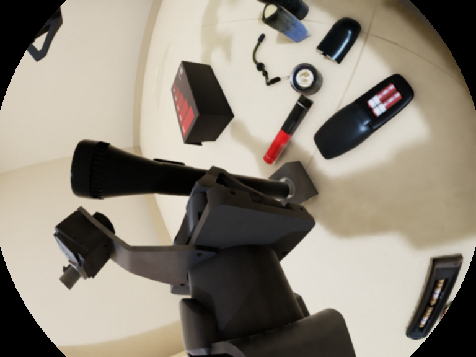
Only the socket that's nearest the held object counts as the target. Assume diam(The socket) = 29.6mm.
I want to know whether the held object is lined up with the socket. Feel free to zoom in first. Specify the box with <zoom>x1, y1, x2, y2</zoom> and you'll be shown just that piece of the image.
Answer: <zoom>230, 150, 330, 250</zoom>
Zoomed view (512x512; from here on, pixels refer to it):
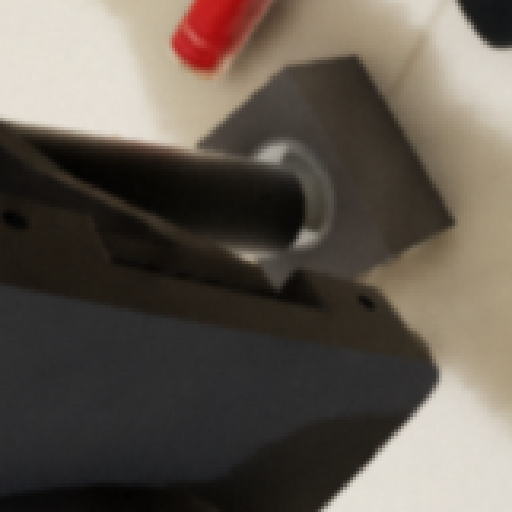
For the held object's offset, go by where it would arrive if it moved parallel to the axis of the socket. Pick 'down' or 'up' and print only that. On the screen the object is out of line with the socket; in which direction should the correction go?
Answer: up
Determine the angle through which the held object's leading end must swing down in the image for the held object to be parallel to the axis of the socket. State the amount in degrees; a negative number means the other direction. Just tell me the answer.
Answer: -14
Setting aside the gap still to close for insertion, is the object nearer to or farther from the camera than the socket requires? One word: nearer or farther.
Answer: farther
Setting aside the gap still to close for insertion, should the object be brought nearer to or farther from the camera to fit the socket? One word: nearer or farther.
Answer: nearer
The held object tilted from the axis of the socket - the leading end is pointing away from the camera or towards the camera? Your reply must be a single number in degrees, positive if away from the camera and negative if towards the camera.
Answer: 6
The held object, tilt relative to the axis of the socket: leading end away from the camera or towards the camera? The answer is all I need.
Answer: away
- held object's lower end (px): (267, 209)
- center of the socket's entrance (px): (286, 195)
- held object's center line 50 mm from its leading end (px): (148, 198)
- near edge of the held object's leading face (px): (306, 198)
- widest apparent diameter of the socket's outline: 103 px
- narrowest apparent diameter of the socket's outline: 79 px
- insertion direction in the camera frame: [0.79, -0.16, 0.60]
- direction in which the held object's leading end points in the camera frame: [0.78, 0.11, 0.62]
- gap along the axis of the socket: 3.9 mm
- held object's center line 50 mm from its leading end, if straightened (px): (145, 251)
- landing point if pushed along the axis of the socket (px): (276, 207)
